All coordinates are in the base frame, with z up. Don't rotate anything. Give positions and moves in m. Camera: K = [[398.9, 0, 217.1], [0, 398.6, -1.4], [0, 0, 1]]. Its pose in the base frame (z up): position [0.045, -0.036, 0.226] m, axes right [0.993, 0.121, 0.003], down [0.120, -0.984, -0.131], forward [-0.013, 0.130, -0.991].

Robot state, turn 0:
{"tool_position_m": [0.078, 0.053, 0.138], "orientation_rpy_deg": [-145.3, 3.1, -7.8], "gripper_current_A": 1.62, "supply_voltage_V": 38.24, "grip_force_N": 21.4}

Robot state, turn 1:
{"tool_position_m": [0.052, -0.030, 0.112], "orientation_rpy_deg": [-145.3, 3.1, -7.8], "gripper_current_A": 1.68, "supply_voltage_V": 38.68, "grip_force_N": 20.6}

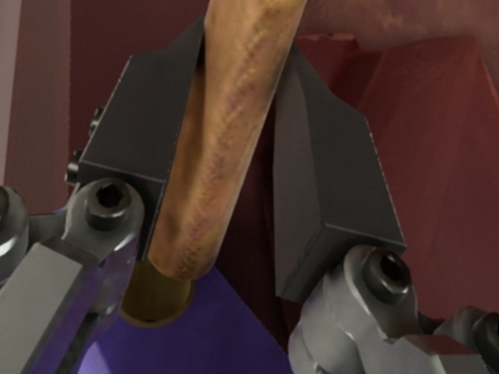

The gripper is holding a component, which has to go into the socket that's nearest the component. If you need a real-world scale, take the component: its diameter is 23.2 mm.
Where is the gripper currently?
[0.052, -0.030, 0.112]
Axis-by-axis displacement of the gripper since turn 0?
[-0.026, -0.083, -0.026]
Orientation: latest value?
[-145.3, 3.1, -7.8]
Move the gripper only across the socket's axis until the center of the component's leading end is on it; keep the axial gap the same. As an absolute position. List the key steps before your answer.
Now at [0.052, -0.030, 0.112]
Move by [-0.008, 0.000, -0.001]
x: 0.052 - 0.008 = 0.044
y: -0.030 + 0.000 = -0.030
z: 0.112 - 0.001 = 0.111
Answer: [0.044, -0.030, 0.111]
